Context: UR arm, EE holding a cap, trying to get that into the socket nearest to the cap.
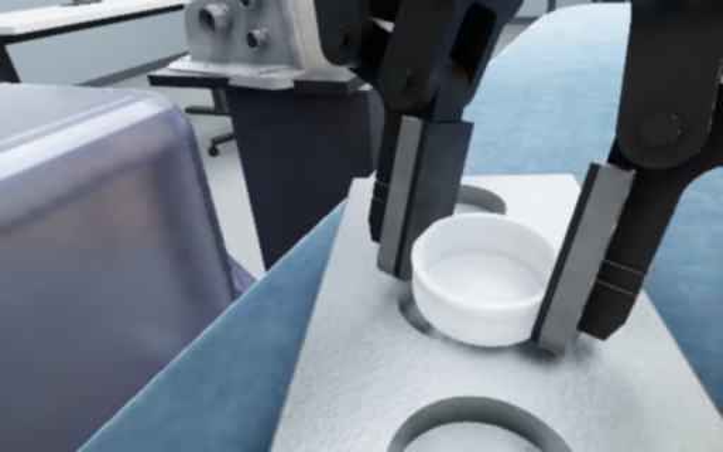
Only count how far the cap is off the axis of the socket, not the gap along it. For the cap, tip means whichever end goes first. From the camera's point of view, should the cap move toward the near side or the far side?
Toward the far side.
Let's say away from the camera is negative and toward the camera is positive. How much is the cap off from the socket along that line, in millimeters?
+4 mm
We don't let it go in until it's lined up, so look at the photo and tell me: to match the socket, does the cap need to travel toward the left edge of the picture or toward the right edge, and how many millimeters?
Toward the left edge, 4 mm
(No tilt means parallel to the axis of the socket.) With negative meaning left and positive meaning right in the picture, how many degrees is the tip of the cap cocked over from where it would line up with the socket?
-2°
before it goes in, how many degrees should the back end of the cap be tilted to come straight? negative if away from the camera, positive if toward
-5°
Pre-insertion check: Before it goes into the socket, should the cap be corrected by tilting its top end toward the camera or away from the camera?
Its top end should be tilted 5° away from the camera.
